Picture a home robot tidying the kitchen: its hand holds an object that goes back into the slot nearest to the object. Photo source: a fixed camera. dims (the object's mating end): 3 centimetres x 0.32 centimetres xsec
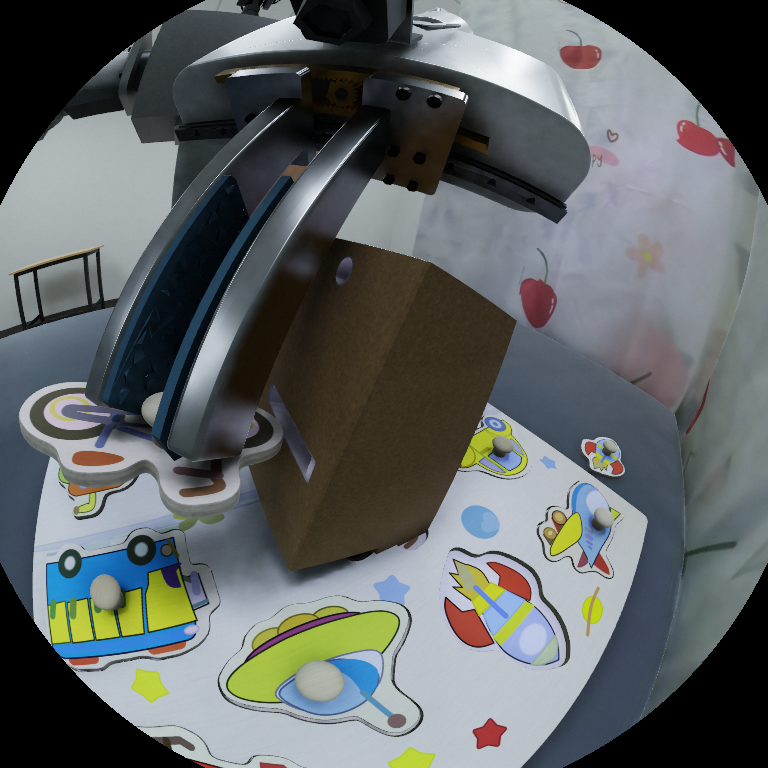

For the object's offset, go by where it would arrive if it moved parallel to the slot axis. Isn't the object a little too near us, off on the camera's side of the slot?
No

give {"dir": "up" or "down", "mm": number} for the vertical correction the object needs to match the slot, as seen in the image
{"dir": "up", "mm": 1}

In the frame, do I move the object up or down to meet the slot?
up

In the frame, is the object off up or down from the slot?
down

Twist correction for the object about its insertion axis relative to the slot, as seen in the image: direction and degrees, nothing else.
clockwise 9°
